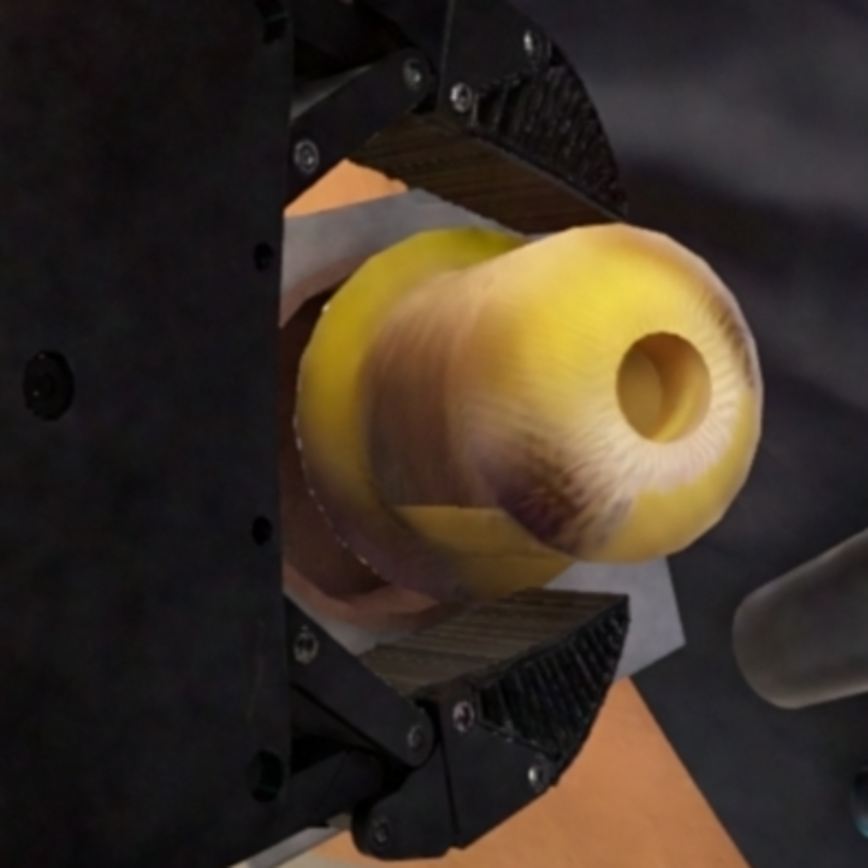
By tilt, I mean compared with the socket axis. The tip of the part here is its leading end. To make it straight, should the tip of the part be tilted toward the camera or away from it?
The tip should be tilted 13° toward the camera.

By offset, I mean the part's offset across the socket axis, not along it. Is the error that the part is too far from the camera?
Yes

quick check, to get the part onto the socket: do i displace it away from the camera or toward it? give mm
toward the camera, 5 mm

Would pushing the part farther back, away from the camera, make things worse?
Yes

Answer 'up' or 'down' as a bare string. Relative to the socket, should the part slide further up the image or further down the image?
down
